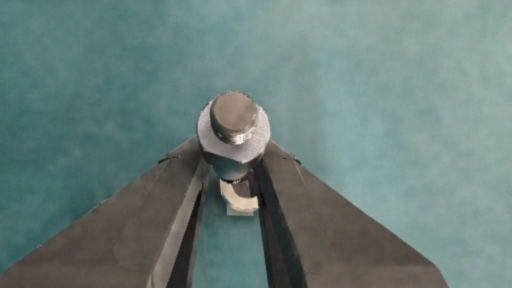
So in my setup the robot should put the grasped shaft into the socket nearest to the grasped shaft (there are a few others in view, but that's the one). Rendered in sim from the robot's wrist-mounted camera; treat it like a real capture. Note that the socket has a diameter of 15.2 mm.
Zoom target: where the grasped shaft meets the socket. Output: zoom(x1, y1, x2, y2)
zoom(170, 90, 300, 220)
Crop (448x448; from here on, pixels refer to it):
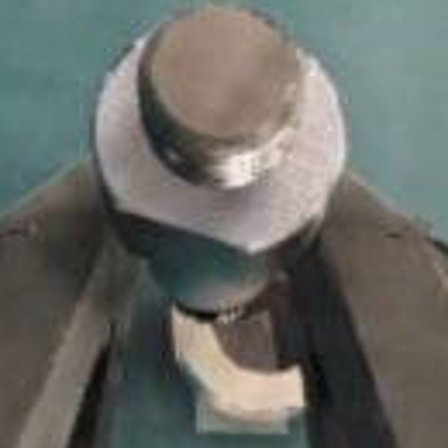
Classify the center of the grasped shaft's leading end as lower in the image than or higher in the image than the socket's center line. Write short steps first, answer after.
Lower end at (211, 281), socket at (268, 315)
Gap along the axis ≈ 8.0 mm
Pushed straight in, it lands at (210, 296)
Its miss has a component of 17.4 px toward the top of the picture
Scale that way ≈ 7.47 px/mm
Offset = 17.4 / 7.47 = 2.3 mm
Answer: higher
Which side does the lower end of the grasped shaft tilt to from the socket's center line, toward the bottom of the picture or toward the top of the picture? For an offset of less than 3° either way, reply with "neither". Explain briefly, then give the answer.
Lower end at (211, 281)
50 mm back along its center line: (218, 153)
If it were straight, that would be at (222, 130)
The difference has a component of 22.8 px toward the bottom of the picture
At about 11.32 px/mm, that's 22.8 / 11.32 = 2.0 mm
Its top leans asin(2.0 / 50) = 2° that way, so its lower end points toward the top of the picture
Answer: neither
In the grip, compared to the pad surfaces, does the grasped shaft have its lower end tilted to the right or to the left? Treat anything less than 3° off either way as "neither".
neither
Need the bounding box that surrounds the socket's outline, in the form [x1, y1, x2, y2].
[209, 258, 326, 373]
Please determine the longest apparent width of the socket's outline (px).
117
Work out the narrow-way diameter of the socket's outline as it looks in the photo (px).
114
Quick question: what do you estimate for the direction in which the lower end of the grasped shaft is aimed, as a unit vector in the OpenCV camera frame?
[-0.08, 0.29, 0.95]
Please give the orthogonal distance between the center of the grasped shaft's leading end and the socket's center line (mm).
8.0
